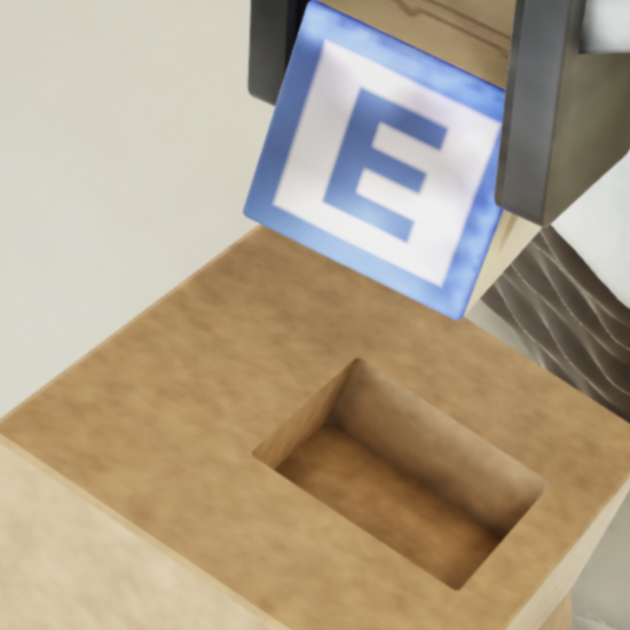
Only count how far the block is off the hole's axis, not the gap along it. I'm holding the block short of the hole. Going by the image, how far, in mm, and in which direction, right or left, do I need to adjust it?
15.1 mm, right
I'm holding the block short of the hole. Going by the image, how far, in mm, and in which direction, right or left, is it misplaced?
15.1 mm, left
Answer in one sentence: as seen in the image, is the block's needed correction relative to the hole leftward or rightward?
Its needed correction is rightward.
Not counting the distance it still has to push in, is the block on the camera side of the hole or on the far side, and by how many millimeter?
On the far side, 4.8 mm.
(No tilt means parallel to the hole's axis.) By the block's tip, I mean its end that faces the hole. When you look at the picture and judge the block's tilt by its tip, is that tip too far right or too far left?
The tip is too far right.
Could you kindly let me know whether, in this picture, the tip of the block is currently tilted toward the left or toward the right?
The tip is tilted toward the right.
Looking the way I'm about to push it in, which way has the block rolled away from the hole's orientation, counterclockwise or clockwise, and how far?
Counterclockwise, 3°.
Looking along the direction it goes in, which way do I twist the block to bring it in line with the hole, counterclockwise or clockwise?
Twist it 3° clockwise.
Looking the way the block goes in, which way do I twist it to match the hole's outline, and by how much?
Clockwise, 3°
